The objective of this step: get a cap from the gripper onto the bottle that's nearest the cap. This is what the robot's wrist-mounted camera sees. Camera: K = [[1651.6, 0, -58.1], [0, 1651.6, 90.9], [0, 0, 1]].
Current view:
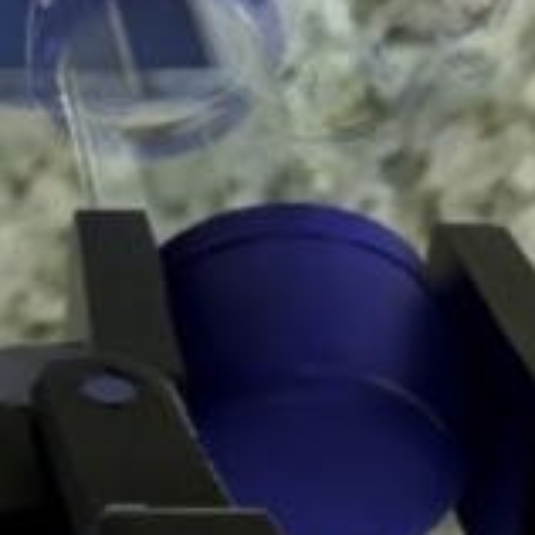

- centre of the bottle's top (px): [190, 166]
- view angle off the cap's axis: 47°
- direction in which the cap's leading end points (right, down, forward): [0.05, -0.63, 0.77]
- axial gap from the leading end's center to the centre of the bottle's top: 2.5 cm
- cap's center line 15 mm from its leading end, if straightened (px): [314, 426]
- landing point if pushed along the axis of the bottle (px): [225, 160]

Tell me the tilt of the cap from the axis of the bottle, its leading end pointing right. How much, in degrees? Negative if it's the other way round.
7

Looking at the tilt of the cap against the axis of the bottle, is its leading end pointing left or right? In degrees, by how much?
7° right
